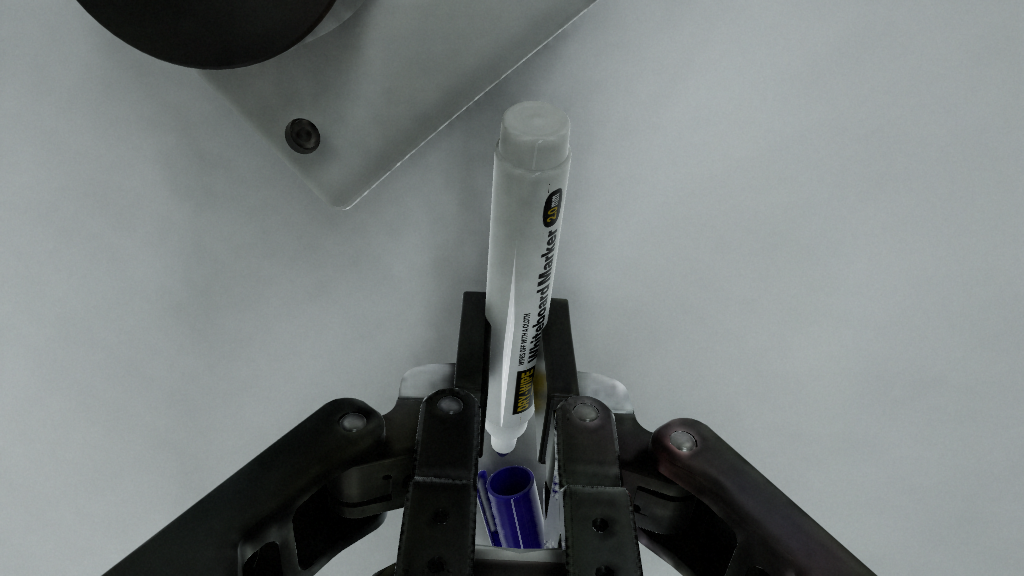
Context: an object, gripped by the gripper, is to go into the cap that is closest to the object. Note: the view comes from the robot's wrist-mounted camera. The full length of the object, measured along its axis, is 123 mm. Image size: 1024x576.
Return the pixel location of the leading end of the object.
[502, 455]
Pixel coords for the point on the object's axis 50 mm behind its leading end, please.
[512, 357]
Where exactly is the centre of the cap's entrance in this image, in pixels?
[510, 481]
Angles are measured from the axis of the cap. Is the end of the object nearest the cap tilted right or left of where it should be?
left
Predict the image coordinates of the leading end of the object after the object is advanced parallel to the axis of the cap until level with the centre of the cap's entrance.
[509, 487]
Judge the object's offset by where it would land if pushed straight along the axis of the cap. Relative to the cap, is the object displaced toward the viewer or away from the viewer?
Toward the viewer
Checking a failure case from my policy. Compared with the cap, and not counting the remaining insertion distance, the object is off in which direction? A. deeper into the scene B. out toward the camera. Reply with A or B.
B
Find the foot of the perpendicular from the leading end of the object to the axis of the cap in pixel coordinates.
[502, 449]
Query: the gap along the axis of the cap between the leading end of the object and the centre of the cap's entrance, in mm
12.9 mm
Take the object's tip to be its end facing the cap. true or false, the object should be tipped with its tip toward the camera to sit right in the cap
true
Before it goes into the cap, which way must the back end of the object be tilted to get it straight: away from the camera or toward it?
The back end must be tilted 24° away from the camera.
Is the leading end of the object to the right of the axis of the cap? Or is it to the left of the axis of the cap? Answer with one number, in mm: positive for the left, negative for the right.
+0.6
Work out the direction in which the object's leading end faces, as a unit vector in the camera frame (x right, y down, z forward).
[-0.06, 0.67, 0.74]
